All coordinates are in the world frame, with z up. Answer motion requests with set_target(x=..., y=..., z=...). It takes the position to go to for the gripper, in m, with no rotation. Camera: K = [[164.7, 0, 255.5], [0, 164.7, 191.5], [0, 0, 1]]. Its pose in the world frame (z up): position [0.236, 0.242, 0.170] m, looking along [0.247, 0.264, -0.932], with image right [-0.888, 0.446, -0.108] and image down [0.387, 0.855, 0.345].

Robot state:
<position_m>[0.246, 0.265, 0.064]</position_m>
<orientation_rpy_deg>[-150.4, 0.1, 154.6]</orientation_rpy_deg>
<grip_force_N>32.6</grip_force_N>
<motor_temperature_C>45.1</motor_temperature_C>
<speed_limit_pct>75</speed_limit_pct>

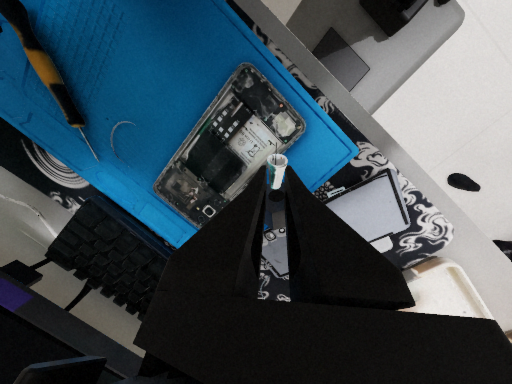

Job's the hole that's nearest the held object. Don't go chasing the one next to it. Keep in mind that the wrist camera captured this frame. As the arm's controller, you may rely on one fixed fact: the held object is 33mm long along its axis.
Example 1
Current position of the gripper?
[0.246, 0.265, 0.064]

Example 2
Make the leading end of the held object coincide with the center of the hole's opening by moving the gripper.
set_target(x=0.250, y=0.277, z=0.050)

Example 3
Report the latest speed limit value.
75%
